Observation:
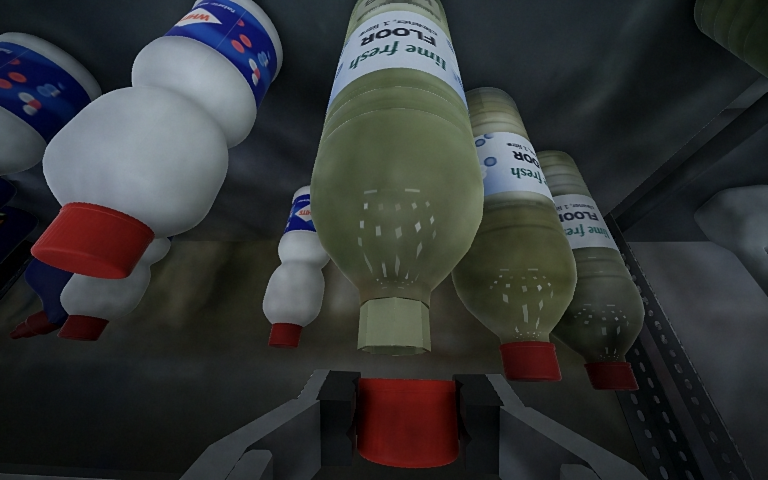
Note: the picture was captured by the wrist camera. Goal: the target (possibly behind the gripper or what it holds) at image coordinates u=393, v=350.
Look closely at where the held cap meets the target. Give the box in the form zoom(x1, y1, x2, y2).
zoom(330, 290, 520, 480)
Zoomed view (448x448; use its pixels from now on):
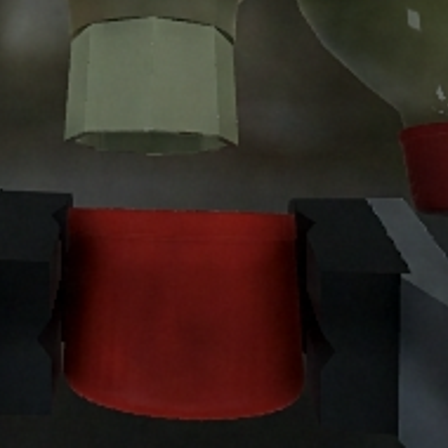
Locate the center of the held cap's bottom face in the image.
x=179, y=210
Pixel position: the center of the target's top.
x=149, y=143
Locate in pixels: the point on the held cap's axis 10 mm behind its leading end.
x=181, y=298
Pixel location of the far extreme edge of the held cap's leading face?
x=177, y=210
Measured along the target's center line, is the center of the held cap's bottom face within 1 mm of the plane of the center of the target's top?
no
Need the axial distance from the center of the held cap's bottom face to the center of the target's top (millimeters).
8.6 mm
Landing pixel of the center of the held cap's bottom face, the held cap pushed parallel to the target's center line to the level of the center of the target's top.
x=178, y=142
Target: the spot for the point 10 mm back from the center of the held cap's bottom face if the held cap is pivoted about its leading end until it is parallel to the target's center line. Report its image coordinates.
x=180, y=298
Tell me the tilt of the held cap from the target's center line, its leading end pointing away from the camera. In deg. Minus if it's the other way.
-3
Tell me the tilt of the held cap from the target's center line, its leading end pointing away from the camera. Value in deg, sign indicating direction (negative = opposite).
-3
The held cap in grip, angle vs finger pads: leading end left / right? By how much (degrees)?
0°
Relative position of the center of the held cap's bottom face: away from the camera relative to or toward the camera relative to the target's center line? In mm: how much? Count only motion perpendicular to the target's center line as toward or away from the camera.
Can't tell exactly from this view: somewhere between 7.0 mm toward and 3.0 mm away. I'd look again from closer, or from another side.
